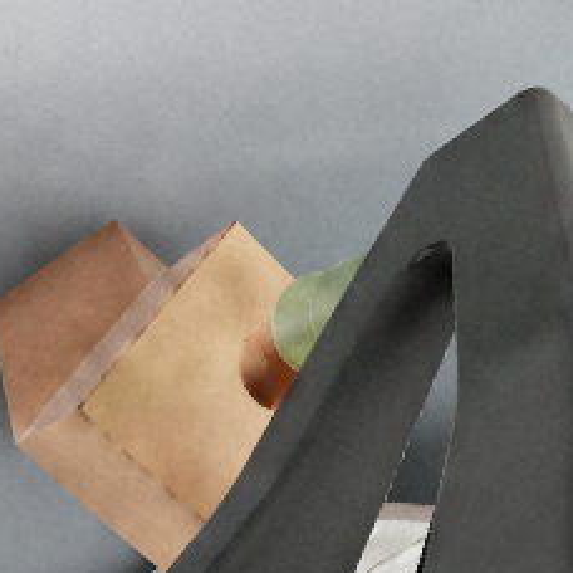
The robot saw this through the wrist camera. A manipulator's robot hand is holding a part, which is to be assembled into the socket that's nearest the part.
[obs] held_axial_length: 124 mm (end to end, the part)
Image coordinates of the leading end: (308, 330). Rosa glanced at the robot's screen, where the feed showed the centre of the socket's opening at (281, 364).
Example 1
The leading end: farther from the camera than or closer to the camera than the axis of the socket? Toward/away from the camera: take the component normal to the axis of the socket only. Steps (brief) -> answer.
Leading end at (308, 330), socket at (281, 364)
Gap along the axis ≈ 15.0 mm
Pushed straight in, it lands at (247, 358)
Its miss has a component of 28.8 px closer to the camera
Scale that way ≈ 7.14 px/mm
Offset = 28.8 / 7.14 = 4.0 mm
Answer: closer
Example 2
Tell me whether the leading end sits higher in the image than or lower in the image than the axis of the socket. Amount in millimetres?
higher, 2.3 mm
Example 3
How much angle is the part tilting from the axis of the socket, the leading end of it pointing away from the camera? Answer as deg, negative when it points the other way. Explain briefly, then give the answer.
If it were straight, the part would be seen about 33° from end-on
It's seen about 34° from end-on
Its rear end leans 34 - 33 = 1° farther from the camera, so its leading end points closer to the camera
Answer: -1
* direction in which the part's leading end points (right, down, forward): [-0.69, 0.29, 0.66]
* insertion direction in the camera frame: [-0.67, 0.30, 0.68]
